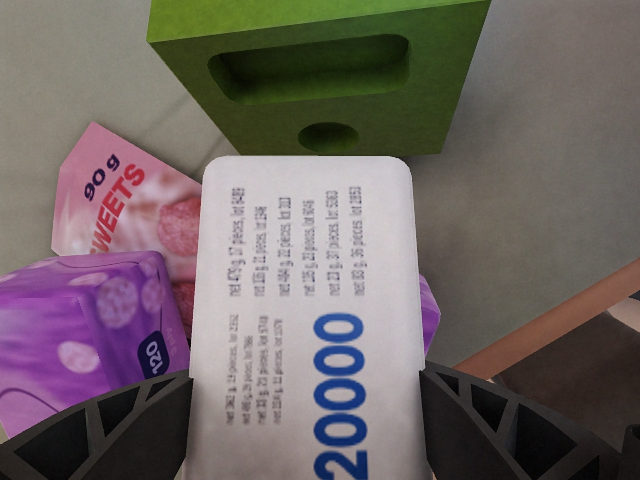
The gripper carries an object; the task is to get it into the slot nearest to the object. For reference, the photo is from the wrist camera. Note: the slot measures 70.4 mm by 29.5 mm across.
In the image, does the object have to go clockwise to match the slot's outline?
No.

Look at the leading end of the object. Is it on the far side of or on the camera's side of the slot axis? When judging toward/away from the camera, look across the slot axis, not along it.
Far side

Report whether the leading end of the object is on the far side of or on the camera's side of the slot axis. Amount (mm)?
Far side, 3.8 mm

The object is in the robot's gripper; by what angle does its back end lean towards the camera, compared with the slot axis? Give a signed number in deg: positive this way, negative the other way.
0

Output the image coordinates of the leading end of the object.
(308, 165)

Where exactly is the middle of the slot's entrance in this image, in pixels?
(309, 74)

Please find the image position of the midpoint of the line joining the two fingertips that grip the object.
(307, 376)

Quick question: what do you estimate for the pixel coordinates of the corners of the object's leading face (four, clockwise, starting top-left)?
(212, 151), (402, 152), (389, 177), (226, 176)

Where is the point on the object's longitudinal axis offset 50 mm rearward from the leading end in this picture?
(308, 312)

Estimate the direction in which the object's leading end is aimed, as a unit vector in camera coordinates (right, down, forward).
[-0.01, -0.97, 0.23]

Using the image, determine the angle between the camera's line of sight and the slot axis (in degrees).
52°

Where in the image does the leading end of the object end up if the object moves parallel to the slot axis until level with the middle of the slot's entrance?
(309, 81)
